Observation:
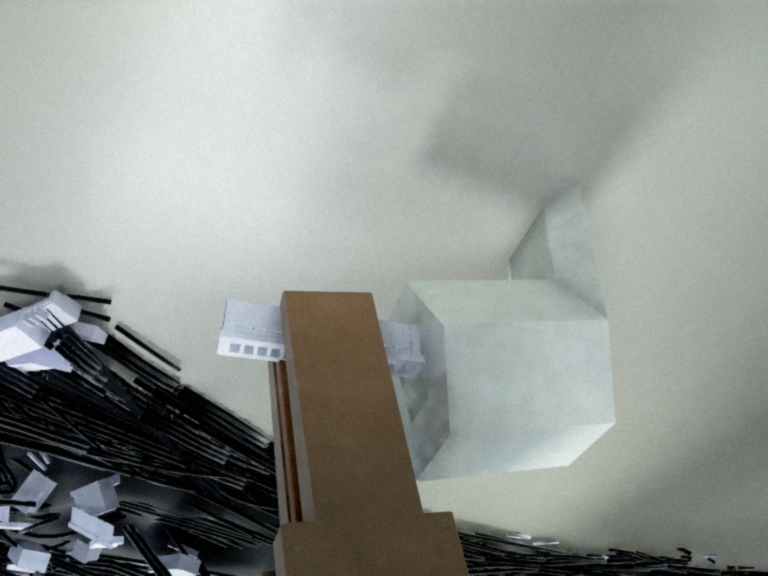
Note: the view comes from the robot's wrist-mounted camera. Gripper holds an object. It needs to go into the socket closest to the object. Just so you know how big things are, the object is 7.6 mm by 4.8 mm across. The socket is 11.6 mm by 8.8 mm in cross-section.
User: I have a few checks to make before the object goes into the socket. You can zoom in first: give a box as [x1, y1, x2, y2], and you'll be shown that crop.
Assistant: [250, 230, 520, 500]
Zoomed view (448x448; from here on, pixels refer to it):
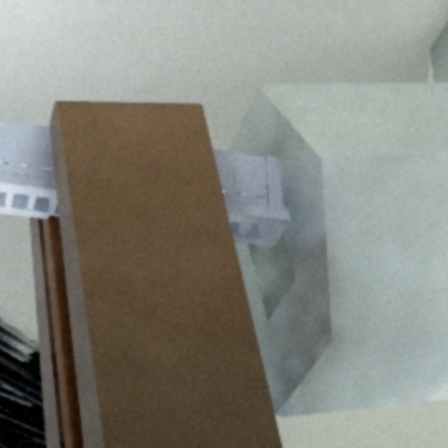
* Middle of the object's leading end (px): (281, 200)
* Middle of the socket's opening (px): (267, 249)
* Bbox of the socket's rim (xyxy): [241, 175, 295, 322]
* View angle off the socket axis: 68°
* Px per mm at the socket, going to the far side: 3.8
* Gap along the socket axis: 0.5 mm
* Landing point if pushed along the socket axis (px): (285, 200)
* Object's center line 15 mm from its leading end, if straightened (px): (130, 207)

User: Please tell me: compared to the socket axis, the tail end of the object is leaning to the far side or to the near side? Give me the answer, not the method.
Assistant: Far side

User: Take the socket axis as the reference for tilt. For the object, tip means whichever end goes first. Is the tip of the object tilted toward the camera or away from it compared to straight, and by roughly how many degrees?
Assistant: Toward the camera, 7°

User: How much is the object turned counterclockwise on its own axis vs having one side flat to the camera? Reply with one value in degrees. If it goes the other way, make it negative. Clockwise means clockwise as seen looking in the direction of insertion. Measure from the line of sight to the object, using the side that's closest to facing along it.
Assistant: 36

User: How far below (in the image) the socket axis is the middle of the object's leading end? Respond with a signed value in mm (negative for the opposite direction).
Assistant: -4.6

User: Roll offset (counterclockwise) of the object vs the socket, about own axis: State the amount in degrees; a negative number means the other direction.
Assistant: 2

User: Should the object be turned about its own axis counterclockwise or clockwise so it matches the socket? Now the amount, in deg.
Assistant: 2° clockwise

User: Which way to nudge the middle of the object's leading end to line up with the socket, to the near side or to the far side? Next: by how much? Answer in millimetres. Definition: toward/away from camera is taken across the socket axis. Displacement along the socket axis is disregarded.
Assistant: 5.3 mm to the far side

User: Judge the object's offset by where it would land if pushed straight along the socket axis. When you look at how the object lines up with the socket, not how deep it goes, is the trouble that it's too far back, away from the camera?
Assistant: No

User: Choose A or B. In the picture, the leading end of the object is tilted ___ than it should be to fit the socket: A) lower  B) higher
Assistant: A
